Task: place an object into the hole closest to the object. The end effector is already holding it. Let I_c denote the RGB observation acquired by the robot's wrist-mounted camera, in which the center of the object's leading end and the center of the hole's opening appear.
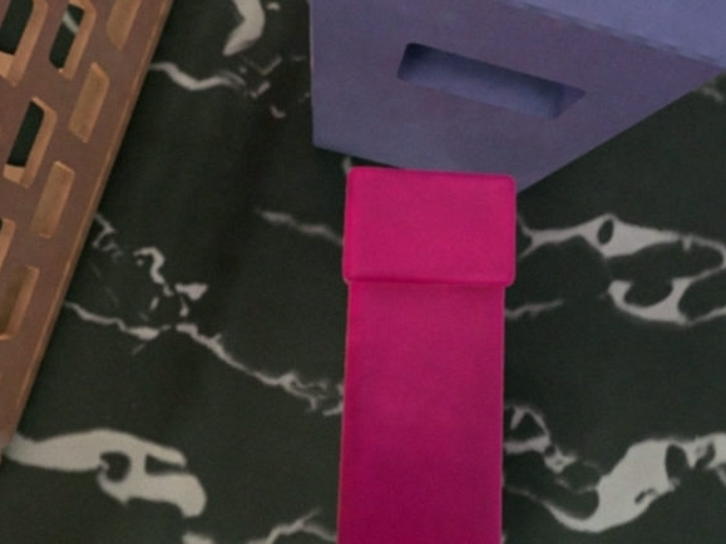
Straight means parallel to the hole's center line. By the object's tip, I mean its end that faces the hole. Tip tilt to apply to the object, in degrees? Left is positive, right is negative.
-11°
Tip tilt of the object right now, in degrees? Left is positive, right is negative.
+11°
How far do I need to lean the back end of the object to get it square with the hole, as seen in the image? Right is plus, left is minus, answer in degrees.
-11°
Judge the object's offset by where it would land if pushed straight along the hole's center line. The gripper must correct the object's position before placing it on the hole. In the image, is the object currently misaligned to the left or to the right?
To the left
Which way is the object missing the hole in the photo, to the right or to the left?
It's missing it to the left.
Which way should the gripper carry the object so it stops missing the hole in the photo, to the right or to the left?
It should carry it to the right.
